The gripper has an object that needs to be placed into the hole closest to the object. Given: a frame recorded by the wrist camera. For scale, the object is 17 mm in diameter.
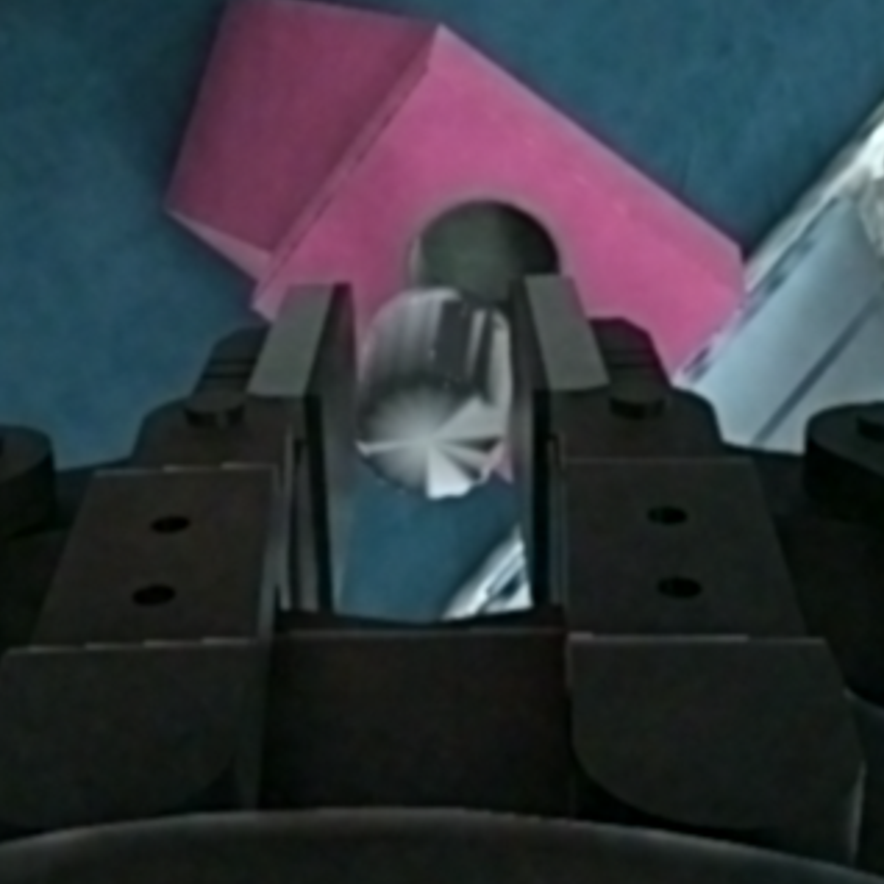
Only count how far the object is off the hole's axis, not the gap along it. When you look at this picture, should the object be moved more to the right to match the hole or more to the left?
right
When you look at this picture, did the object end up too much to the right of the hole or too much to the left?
left
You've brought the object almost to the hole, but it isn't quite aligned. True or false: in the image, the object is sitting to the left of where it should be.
True
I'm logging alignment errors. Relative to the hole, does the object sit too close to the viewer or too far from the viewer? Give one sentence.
It sits too close to the viewer.
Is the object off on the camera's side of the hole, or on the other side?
the camera's side
